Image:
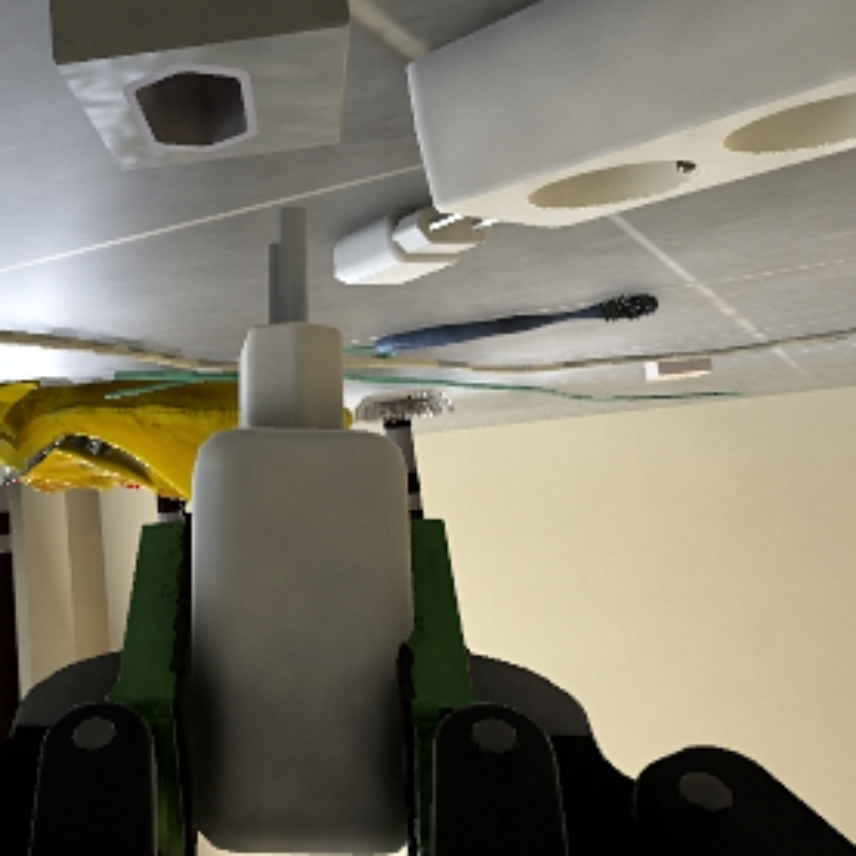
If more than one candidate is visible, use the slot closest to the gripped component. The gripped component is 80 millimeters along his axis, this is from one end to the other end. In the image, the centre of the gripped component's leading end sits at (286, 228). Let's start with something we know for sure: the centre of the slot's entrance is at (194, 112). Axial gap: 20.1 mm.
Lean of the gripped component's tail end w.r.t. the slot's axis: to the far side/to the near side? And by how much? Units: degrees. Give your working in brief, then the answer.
If it were straight, the gripped component would be seen about 77° from end-on
It's seen about 73° from end-on
Its tail end leans 77 - 73 = 4° to the near side, so its leading end points to the far side
Final answer: 4° to the near side
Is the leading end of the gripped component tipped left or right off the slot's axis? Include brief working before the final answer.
Leading end at (286, 228)
50 mm back along its center line: (290, 575)
If it were straight, that would be at (327, 572)
The difference has a component of 37.9 px left
At about 7.2 px/mm, that's 37.9 / 7.2 = 5.3 mm
Its tail end leans asin(5.3 / 50) = 6° that way, so its leading end points right
Final answer: right
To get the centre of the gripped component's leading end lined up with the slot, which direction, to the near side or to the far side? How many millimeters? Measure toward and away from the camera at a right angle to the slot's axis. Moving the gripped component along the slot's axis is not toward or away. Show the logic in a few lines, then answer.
Leading end at (286, 228), slot at (194, 112)
Gap along the axis ≈ 20.1 mm
Pushed straight in, it lands at (271, 103)
Its miss has a component of 0.1 px to the near side
Scale that way ≈ 2.22 px/mm
Offset = 0.1 / 2.22 = 0.0 mm
Final answer: 0.0 mm
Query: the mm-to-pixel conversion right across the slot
6.4
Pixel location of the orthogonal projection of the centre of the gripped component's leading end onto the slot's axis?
(207, 237)
